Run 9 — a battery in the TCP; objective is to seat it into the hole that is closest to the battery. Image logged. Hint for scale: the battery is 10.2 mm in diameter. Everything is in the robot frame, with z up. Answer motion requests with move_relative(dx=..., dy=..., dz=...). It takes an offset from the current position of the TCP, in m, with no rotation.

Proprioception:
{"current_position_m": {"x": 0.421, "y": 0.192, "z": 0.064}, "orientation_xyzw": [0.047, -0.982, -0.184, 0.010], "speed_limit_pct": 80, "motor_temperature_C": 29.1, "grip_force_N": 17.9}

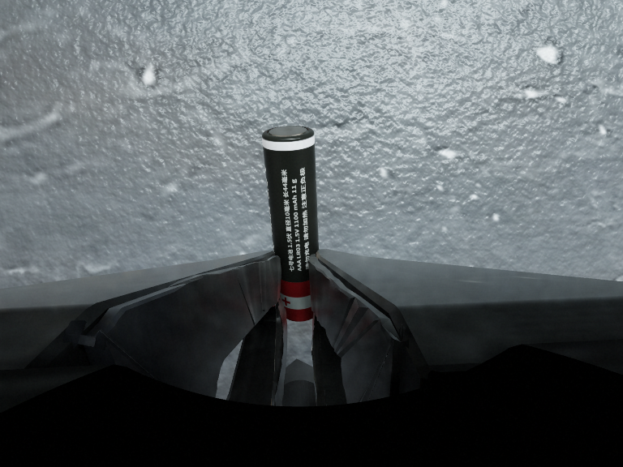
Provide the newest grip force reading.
17.9 N
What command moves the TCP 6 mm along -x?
move_relative(dx=-0.006, dy=0.000, dz=0.000)
